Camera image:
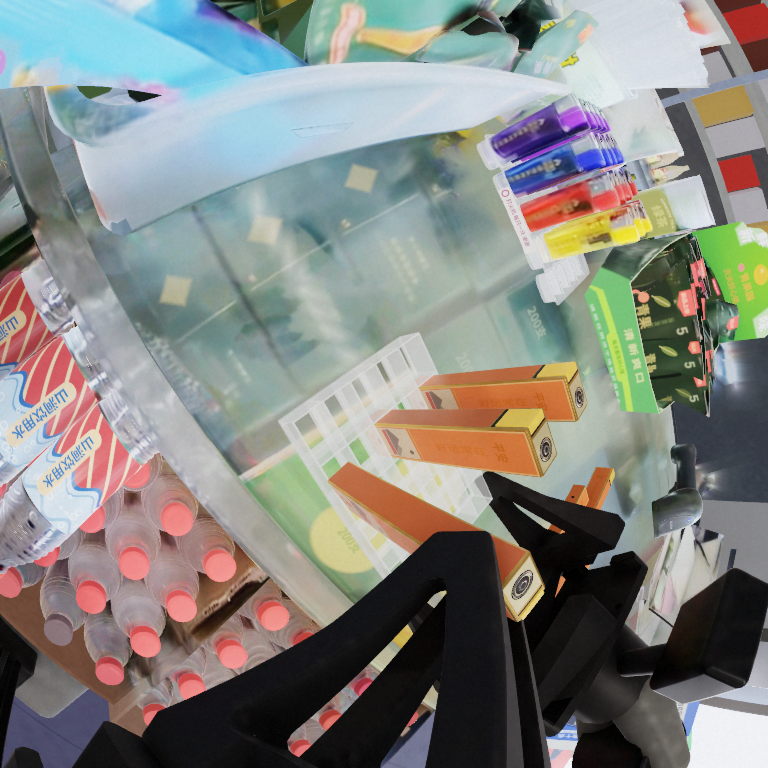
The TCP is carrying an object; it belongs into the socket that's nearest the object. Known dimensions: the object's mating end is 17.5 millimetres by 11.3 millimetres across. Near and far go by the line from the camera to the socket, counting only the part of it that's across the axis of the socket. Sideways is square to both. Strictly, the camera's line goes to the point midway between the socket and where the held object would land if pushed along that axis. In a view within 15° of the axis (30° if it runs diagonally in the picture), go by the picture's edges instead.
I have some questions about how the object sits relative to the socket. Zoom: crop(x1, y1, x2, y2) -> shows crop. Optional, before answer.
crop(270, 390, 470, 590)
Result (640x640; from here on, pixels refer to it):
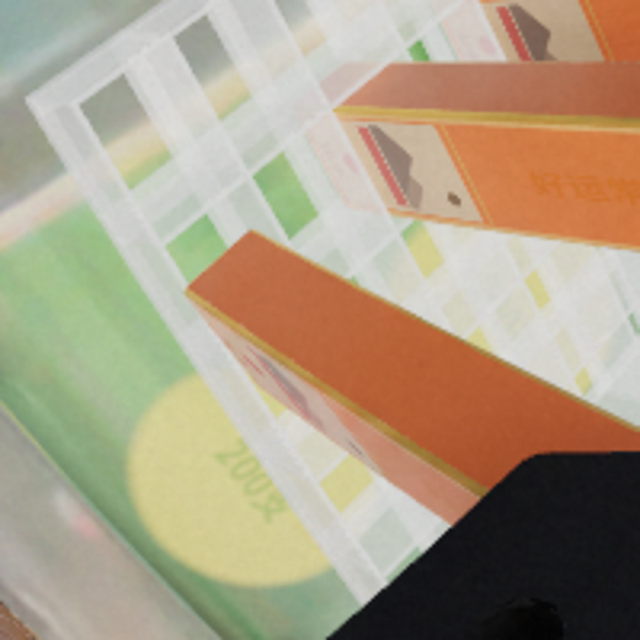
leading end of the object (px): (255, 308)
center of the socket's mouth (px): (244, 274)
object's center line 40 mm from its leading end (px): (460, 438)
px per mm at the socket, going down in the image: 8.4
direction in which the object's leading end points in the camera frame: [-0.53, -0.08, 0.84]
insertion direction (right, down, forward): [-0.59, 0.05, 0.80]
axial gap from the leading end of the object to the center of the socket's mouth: 3 mm
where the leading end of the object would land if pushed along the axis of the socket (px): (241, 304)
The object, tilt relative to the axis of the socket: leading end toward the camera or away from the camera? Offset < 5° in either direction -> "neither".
neither
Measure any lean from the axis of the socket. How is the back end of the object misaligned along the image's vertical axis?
Tilted down
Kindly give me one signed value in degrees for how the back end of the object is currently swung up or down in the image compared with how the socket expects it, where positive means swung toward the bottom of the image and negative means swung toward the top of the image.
+8°
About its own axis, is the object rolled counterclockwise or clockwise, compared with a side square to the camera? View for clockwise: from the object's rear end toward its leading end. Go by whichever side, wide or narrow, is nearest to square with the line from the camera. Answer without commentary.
clockwise
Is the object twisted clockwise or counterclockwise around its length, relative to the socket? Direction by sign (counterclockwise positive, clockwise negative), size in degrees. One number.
7
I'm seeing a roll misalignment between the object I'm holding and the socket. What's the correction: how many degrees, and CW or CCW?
7° CW
